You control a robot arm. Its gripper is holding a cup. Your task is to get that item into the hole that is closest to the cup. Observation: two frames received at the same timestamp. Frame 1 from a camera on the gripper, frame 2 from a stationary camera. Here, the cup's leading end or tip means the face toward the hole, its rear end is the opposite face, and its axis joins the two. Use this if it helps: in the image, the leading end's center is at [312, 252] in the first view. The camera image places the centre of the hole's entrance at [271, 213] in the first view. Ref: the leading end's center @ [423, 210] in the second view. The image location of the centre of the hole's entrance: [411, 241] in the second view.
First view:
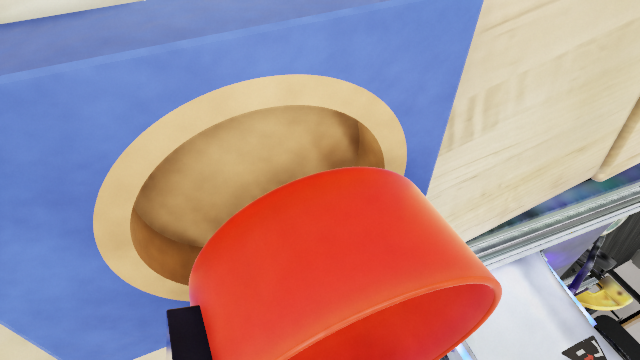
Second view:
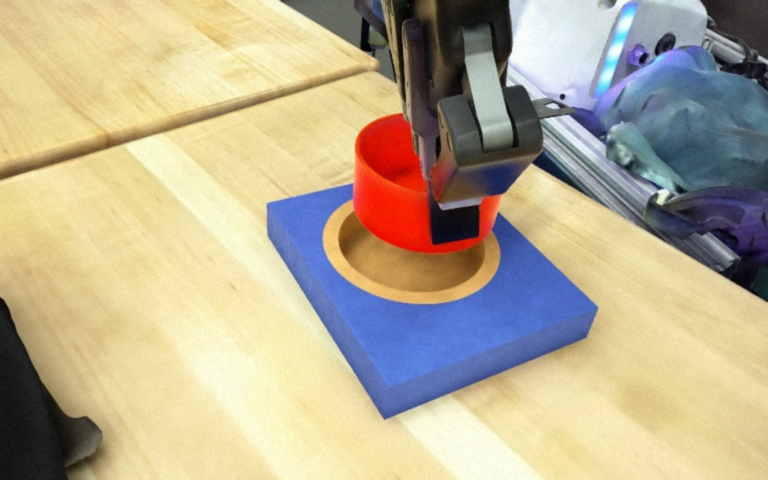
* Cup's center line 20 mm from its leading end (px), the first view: [340, 313]
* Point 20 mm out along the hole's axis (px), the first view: [295, 271]
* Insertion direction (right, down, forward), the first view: [-0.38, -0.67, 0.63]
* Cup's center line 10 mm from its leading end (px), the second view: [426, 194]
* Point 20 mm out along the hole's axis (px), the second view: [416, 208]
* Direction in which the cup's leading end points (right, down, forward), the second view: [-0.10, 0.77, 0.63]
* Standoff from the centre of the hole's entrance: 10.4 mm
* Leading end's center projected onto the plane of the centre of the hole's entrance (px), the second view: [420, 226]
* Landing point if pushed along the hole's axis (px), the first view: [300, 225]
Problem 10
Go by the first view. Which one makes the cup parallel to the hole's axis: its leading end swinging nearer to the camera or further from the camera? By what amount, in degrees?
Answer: 1° further
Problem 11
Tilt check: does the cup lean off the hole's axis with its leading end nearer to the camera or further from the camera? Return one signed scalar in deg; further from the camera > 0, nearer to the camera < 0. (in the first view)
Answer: -1
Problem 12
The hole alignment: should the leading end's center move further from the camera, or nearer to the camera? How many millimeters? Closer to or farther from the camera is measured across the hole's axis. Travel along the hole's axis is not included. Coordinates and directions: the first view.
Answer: 11.3 mm nearer
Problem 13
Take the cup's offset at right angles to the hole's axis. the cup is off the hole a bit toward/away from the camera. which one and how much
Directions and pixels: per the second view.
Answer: away, 12.6 mm
